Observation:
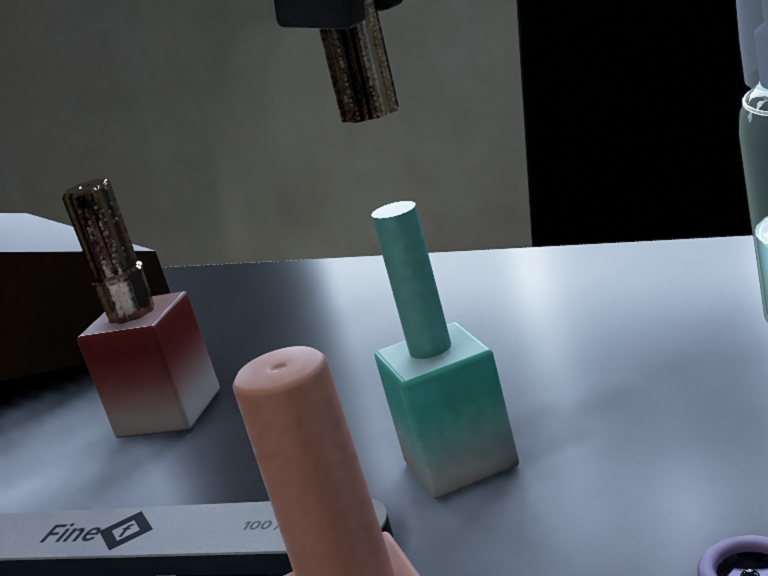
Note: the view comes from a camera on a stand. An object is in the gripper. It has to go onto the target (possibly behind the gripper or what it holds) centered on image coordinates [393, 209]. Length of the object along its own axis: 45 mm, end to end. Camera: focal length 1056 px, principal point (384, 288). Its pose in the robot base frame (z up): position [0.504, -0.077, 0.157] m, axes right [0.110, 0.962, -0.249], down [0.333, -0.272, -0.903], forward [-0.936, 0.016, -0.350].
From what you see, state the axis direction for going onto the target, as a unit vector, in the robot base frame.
[0.00, 0.00, -1.00]
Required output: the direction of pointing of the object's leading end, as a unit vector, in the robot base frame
[-0.01, -0.03, -1.00]
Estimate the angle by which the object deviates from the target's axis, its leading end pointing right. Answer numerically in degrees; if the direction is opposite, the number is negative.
-1
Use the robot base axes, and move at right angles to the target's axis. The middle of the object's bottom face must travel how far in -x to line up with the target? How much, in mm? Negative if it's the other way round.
-4
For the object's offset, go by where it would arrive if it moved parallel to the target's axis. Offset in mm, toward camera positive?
-4 mm
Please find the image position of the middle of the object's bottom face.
(370, 113)
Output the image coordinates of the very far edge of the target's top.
(391, 203)
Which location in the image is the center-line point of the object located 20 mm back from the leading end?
(352, 35)
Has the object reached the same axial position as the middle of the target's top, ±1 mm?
No
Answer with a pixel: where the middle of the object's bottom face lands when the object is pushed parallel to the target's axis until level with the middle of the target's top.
(394, 205)
